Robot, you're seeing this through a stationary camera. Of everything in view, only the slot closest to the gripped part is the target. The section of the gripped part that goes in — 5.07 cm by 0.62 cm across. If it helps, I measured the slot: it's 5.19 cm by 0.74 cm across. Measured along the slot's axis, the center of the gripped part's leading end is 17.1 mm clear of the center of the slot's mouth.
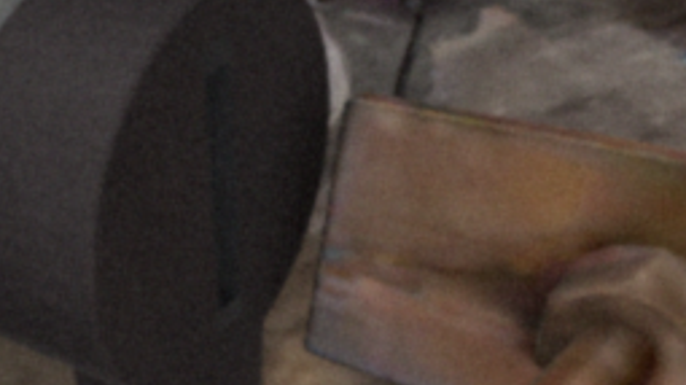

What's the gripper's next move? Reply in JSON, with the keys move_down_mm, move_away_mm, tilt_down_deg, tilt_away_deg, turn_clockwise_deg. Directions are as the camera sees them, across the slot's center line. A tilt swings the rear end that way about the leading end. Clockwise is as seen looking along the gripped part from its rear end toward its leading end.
{"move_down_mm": -1.4, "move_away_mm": -8.5, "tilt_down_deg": -1, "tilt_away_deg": -1, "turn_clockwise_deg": -13}
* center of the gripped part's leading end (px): (328, 226)
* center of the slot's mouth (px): (224, 193)
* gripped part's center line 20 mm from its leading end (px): (443, 258)
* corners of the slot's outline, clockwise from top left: (206, 76), (228, 59), (239, 293), (219, 312)
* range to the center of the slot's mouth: 21.5 cm
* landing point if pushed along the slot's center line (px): (242, 205)
